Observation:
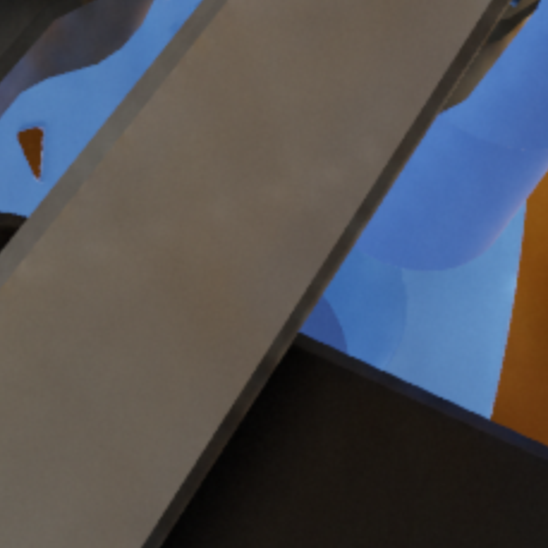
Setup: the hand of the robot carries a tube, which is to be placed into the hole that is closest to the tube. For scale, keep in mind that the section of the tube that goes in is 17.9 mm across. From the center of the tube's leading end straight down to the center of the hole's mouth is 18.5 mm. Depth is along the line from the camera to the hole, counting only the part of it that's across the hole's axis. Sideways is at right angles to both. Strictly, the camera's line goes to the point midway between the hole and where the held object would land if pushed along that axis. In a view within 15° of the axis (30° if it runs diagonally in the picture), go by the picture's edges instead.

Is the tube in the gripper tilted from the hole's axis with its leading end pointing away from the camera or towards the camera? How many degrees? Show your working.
If it were straight, the tube would be seen about 39° from end-on
It's seen about 39° from end-on
Its back end leans 39 - 39 = 0°
=> 0°
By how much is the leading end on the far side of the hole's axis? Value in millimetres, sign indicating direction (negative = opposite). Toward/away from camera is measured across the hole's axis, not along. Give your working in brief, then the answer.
Leading end at [401, 172], hole at [303, 285]
Gap along the axis ≈ 18.5 mm
Pushed straight in, it lands at [309, 284]
Its miss has a component of 4.8 px away from the camera
Scale that way ≈ 10.36 px/mm
Offset = 4.8 / 10.36 = 0.5 mm
=> 0.5
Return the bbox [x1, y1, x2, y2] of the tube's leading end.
[293, 74, 506, 278]
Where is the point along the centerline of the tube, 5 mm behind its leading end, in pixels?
[425, 137]
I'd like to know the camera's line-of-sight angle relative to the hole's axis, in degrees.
35
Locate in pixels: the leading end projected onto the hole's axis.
[395, 173]
